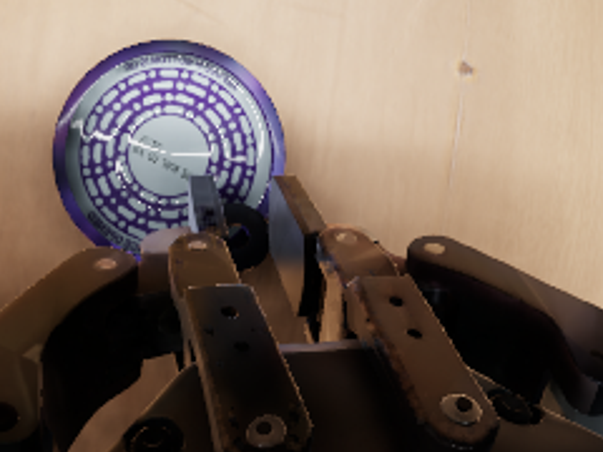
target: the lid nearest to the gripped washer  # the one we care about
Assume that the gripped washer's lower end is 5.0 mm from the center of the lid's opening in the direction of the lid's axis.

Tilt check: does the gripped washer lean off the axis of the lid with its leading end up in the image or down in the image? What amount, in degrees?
Unclear from this view: probably between 33.0 degrees up and 46.0 degrees down. A closer look or another angle would help.
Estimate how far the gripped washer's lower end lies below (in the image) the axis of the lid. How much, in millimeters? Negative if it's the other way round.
+23.0
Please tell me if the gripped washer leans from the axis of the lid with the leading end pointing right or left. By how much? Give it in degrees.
Hard to tell from this view: probably between 40.0 degrees left and 39.0 degrees right. A closer look or another angle would help.
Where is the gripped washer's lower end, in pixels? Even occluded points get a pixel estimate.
x=236, y=238
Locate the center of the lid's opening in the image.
x=170, y=155
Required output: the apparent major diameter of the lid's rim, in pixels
209
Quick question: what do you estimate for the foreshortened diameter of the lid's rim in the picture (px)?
207
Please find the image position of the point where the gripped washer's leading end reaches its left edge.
x=200, y=238
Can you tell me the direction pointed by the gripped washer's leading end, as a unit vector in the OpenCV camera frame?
[0.00, 0.31, 0.95]
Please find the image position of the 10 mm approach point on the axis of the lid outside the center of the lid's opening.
x=172, y=155
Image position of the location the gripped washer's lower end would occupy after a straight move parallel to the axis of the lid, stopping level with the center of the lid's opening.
x=233, y=236
